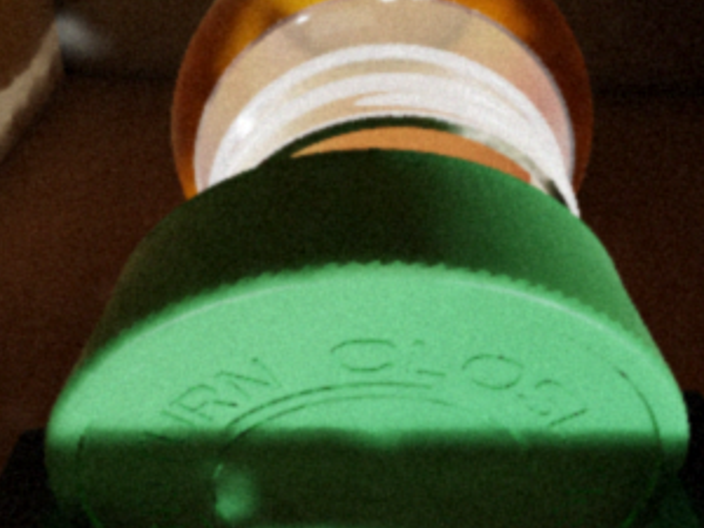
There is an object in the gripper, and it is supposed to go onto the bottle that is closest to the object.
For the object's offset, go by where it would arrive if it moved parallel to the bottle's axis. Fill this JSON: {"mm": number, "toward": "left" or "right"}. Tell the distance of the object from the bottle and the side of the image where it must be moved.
{"mm": 4, "toward": "right"}
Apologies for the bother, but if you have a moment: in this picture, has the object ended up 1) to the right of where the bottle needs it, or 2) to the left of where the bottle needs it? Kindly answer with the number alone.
2
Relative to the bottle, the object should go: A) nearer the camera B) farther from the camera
B
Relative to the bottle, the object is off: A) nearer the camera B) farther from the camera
A
